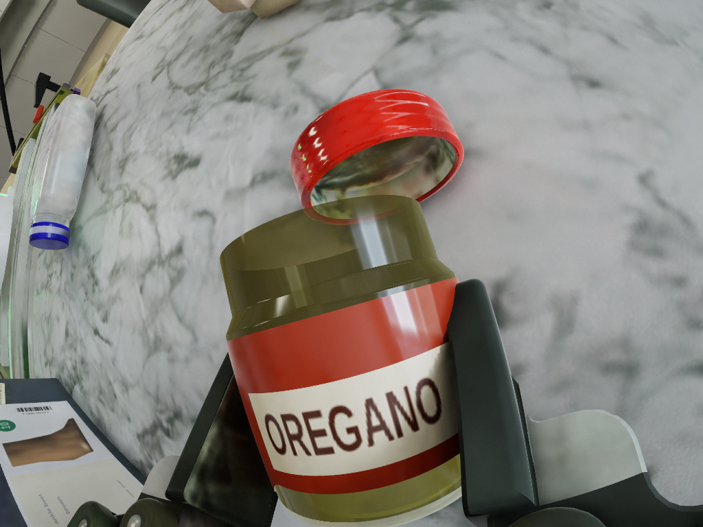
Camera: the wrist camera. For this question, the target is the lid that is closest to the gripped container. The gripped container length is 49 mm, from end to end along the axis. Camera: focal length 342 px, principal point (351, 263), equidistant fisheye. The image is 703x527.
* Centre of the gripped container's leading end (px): (321, 238)
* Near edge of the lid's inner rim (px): (379, 141)
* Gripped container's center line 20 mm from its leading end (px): (349, 338)
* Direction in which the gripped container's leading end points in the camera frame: [-0.27, -0.95, 0.16]
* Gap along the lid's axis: 14 mm
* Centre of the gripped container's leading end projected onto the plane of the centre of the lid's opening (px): (304, 179)
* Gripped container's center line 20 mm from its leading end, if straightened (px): (352, 337)
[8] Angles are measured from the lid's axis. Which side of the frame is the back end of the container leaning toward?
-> Left
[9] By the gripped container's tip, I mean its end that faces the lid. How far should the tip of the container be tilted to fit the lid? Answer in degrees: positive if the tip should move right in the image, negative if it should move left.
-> -2°
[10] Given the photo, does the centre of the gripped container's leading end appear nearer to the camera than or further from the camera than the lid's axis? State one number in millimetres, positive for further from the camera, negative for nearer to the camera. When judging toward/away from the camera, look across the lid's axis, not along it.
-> -16
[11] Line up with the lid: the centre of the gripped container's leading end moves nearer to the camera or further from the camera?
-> Further
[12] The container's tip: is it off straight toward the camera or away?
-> Toward, by 6°.
